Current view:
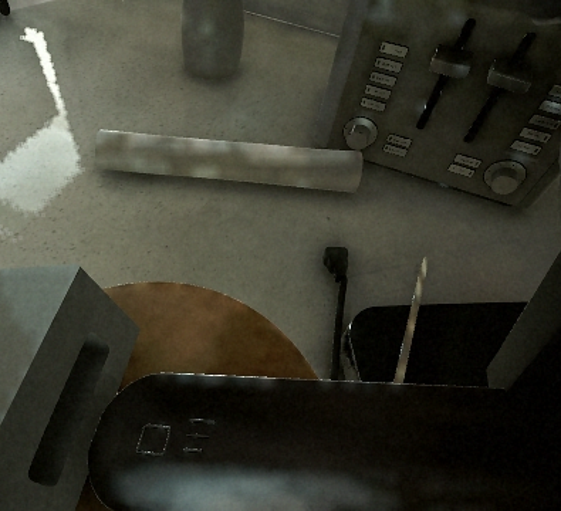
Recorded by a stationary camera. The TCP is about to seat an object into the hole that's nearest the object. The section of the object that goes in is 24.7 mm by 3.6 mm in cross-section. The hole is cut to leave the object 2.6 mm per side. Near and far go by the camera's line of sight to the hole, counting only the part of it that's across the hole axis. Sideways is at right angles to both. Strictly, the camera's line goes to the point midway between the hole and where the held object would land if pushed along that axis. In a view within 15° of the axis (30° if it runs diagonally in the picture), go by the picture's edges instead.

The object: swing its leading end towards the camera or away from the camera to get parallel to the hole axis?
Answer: towards
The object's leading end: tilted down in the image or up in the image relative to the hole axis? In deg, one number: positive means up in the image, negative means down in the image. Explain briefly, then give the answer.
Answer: Leading end at [98, 433]
50 mm back along its center line: [355, 459]
If it were straight, that would be at [363, 468]
The difference has a component of 9.5 px up in the image
At about 7.55 px/mm, that's 9.5 / 7.55 = 1.3 mm
Its tail end leans asin(1.3 / 50) = 1° that way, so its leading end points down in the image
So: -1
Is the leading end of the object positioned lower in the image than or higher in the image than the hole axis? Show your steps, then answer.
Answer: Leading end at [98, 433], hole at [73, 403]
Gap along the axis ≈ 6.2 mm
Pushed straight in, it lands at [74, 430]
Its miss has a component of 26.1 px down in the image
Scale that way ≈ 5.37 px/mm
Offset = 26.1 / 5.37 = 4.9 mm
So: lower
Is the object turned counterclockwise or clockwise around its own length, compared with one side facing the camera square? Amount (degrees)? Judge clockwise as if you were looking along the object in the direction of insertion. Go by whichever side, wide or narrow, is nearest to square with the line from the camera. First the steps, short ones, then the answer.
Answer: Across its leading end, its midline runs from [86, 466] to [110, 403]
Square to the camera, that would run from [92, 467] to [105, 401]
So it's rolled about 14° clockwise
So: clockwise, 14°
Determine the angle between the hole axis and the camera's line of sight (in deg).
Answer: 49°
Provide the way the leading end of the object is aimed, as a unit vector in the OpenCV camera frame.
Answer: [-0.87, 0.13, 0.48]
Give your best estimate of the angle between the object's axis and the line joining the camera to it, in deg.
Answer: 45°
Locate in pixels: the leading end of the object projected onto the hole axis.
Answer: [97, 406]
